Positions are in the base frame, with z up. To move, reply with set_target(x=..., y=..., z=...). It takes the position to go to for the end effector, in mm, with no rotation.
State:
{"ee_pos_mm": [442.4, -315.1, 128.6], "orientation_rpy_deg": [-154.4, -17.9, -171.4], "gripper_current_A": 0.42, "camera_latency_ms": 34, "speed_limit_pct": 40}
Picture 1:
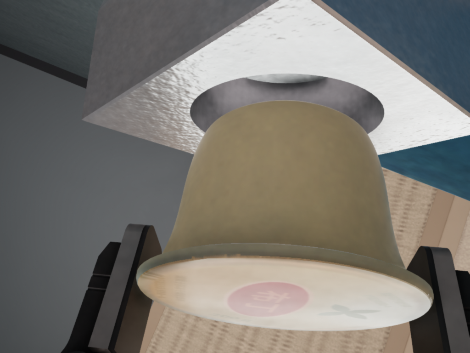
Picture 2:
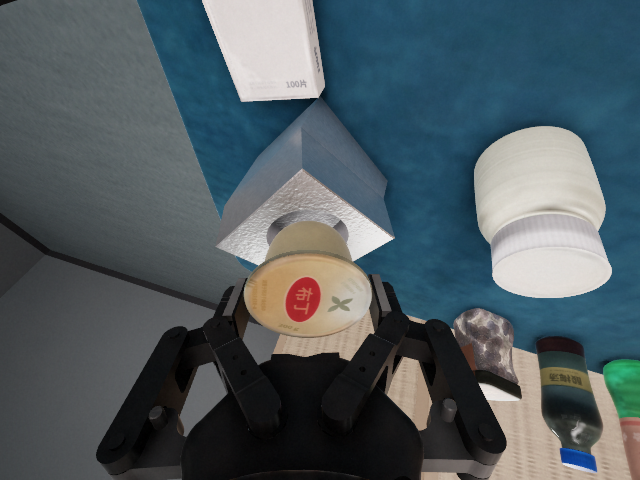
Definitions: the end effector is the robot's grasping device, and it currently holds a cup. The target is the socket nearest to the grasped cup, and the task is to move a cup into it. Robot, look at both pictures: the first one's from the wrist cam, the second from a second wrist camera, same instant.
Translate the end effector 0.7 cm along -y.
set_target(x=442.4, y=-322.1, z=128.6)
